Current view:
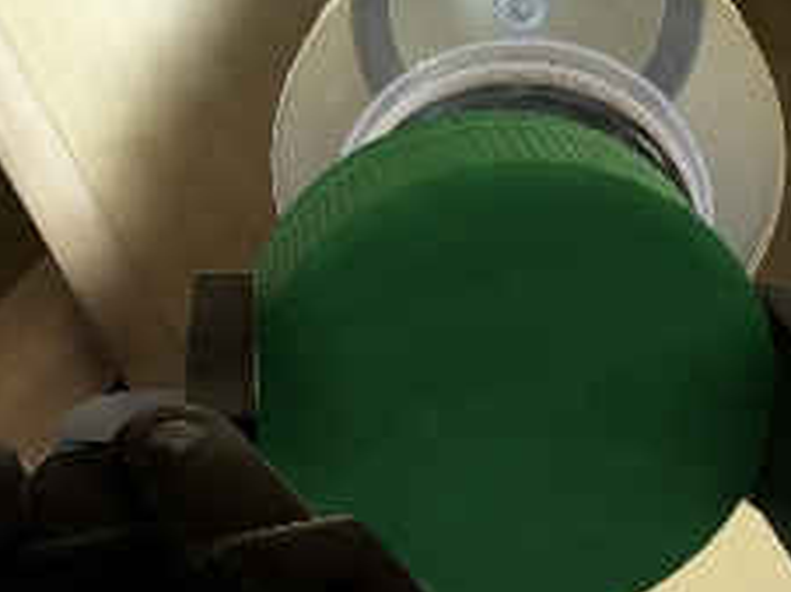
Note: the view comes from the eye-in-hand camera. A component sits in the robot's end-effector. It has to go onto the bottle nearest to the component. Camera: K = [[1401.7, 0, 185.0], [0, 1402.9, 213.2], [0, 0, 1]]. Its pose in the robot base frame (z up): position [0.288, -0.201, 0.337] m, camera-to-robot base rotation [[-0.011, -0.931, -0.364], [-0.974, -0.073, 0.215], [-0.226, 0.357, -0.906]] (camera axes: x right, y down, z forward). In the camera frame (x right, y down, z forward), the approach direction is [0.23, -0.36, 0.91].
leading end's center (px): [479, 341]
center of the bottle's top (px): [515, 251]
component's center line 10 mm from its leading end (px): [494, 378]
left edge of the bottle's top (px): [337, 240]
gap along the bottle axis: 26 mm
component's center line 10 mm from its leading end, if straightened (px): [475, 379]
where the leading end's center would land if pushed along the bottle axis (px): [485, 260]

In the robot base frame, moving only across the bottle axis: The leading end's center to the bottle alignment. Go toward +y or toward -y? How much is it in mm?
4 mm -y

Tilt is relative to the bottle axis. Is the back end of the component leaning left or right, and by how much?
Right, 12°

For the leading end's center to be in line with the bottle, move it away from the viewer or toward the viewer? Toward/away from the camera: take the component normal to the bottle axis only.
toward

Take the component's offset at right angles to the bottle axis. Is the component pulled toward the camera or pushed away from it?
pushed

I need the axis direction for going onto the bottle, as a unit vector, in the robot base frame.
[0.00, 0.00, -1.00]

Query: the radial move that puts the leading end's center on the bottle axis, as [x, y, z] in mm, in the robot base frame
[1.7, -3.8, 0.0]
